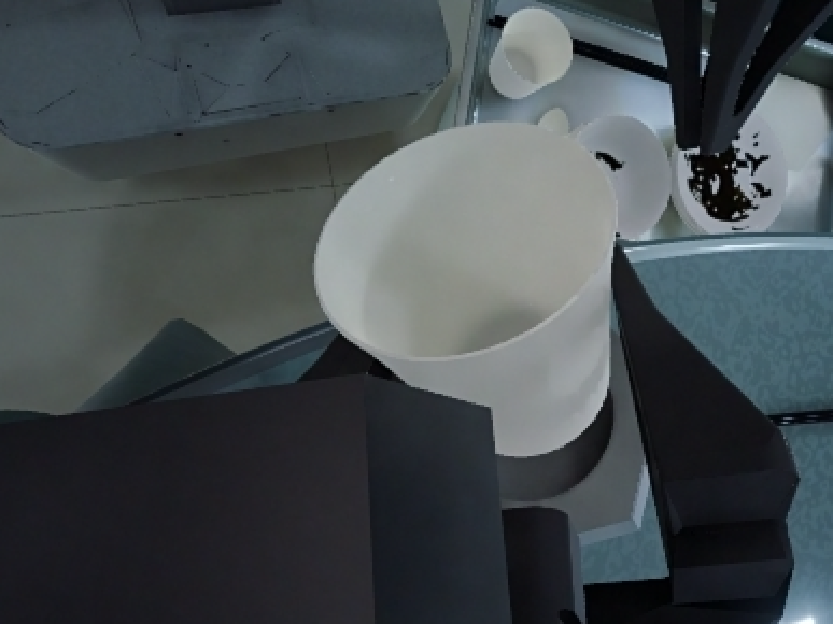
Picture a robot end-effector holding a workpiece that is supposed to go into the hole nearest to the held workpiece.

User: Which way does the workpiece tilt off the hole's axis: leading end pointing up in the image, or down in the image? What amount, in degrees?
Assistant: Down, 10 degrees
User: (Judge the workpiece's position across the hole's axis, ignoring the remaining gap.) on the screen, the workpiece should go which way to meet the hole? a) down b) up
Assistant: a
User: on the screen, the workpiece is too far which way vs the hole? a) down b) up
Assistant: b
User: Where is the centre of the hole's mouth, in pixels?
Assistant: [528, 413]
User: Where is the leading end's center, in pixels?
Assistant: [528, 381]
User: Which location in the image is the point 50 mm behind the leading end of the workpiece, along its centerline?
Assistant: [486, 285]
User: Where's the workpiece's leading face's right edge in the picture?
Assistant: [608, 376]
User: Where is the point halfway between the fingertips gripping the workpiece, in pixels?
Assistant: [497, 281]
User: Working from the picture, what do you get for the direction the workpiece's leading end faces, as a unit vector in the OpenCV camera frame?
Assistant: [0.21, 0.57, 0.80]
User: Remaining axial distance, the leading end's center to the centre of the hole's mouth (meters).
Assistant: 0.0279 m
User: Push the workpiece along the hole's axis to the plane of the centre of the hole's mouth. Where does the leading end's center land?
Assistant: [544, 406]
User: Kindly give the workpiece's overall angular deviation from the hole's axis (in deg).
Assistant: 10 degrees
